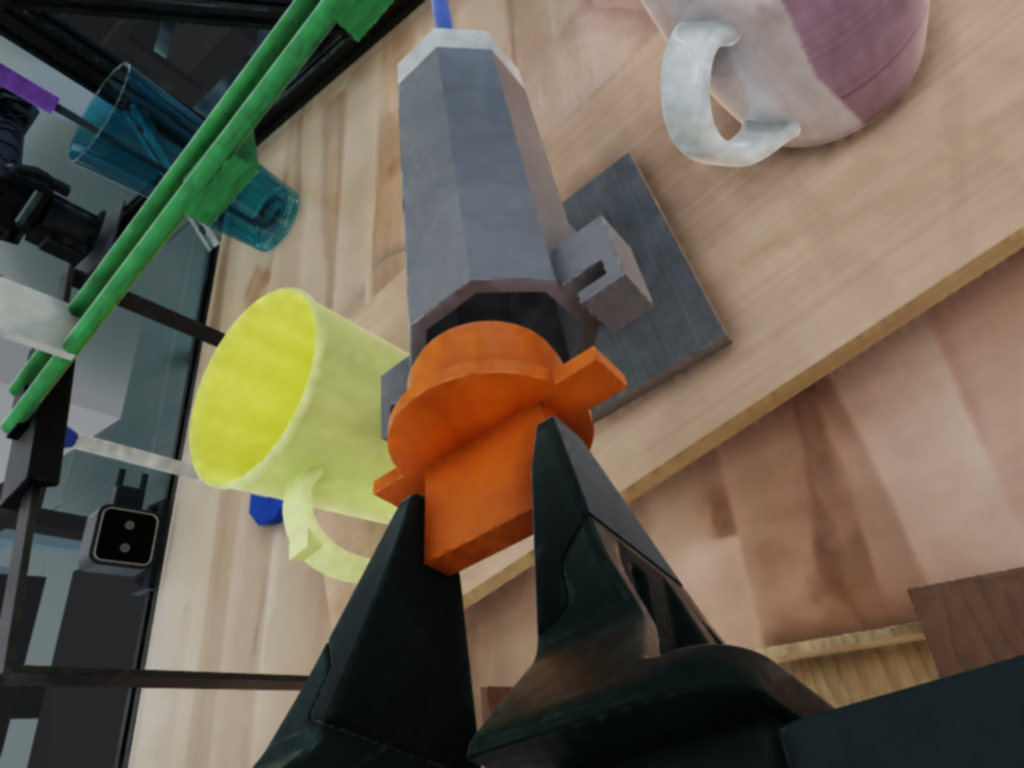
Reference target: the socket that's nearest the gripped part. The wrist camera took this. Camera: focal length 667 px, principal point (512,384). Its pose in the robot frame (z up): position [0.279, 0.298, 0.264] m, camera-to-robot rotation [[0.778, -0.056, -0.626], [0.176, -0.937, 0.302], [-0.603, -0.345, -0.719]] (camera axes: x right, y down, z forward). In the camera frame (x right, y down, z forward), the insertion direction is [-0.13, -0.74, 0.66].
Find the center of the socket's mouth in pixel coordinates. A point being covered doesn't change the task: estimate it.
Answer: (504,352)
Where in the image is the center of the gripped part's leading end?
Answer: (486,375)
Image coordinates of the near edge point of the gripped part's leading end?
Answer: (476,319)
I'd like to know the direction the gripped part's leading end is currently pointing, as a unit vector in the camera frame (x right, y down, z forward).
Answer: [-0.08, -0.72, 0.69]
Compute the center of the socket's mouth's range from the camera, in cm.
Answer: 17.3 cm
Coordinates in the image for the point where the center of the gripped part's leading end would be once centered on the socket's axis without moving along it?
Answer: (509,379)
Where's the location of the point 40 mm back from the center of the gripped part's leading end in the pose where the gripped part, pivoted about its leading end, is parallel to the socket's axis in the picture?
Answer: (507,516)
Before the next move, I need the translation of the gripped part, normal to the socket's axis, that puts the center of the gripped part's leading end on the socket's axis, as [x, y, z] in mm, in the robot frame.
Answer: [2.8, 0.7, -5.3]
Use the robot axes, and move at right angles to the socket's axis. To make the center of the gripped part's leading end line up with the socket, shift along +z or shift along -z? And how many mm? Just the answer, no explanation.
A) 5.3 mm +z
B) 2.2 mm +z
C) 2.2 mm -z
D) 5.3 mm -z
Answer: D
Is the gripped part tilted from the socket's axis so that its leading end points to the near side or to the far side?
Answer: far side
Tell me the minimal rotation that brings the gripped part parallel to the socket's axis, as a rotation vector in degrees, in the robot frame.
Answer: [3, 2, 1]
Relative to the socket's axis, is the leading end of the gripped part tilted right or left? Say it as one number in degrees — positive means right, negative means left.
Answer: +3
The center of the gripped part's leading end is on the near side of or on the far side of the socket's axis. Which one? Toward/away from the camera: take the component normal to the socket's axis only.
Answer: near side
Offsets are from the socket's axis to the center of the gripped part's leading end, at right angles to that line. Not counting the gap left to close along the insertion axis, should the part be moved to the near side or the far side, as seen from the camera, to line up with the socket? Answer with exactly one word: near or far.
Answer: far
